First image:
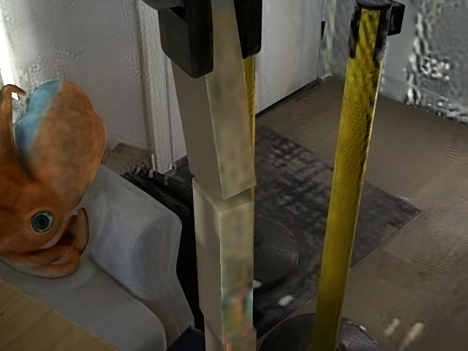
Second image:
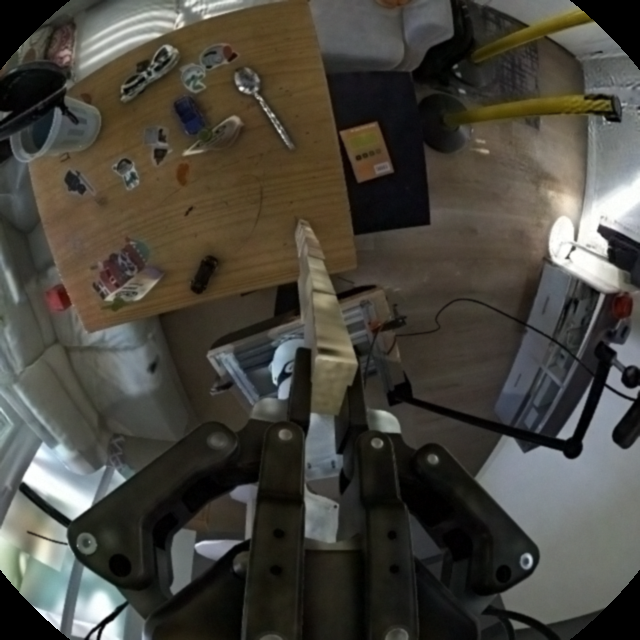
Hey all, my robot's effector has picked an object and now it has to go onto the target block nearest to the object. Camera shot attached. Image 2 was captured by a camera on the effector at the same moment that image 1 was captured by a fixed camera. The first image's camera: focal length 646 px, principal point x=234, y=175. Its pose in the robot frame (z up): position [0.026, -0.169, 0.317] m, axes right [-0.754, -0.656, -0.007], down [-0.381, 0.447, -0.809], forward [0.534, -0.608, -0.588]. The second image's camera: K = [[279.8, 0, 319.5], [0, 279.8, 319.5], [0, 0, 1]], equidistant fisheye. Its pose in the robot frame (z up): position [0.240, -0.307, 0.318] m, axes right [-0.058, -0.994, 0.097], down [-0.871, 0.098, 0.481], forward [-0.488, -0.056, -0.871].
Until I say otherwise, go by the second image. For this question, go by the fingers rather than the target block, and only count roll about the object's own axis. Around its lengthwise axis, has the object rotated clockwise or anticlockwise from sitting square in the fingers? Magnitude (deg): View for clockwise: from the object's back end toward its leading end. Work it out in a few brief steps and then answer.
Across its leading end, its midline runs from x=307, y=310 to x=331, y=314
Square in the fingers, that would run from x=307, y=311 to x=331, y=314
So it's rolled about 1° clockwise
=> clockwise, 1°
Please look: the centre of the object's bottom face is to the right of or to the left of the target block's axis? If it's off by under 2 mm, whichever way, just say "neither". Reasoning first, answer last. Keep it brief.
Leading end at x=319, y=312, target block at x=318, y=309
Gap along the axis ≈ 4.6 mm
Pushed straight on, it lands at x=318, y=309
Its miss has a component of 0.3 px to the right
Scale that way ≈ 1.63 px/mm
Offset = 0.3 / 1.63 = 0.2 mm
=> neither
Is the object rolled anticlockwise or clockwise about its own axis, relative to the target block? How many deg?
anticlockwise, 6°
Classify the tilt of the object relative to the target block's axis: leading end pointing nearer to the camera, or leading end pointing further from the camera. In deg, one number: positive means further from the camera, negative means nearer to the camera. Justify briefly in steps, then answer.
If it were straight, the object would be seen about 28° from end-on
It's seen about 23° from end-on
Its back end leans 28 - 23 = 5° nearer to the camera, so its leading end points further from the camera
=> 5
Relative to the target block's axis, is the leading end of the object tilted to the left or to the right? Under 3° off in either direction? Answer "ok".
ok
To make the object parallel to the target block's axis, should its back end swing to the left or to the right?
right
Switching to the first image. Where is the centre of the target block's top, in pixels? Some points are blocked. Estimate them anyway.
x=222, y=188
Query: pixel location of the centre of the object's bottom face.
x=222, y=178
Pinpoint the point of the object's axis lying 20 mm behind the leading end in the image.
x=216, y=134
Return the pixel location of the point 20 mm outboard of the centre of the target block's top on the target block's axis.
x=221, y=145
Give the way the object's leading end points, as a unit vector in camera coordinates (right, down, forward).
[0.10, 0.82, 0.56]
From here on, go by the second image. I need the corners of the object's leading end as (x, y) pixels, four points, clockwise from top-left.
x=311, y=291, x=336, y=295, x=327, y=333, x=303, y=329
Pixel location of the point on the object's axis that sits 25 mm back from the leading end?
x=322, y=331
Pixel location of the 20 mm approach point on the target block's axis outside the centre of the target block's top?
x=321, y=325
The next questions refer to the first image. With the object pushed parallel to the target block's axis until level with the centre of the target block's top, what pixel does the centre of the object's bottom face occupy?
x=223, y=188
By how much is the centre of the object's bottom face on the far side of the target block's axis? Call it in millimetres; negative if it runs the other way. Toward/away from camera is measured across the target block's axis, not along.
0.1
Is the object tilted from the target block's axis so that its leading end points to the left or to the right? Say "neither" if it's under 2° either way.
right
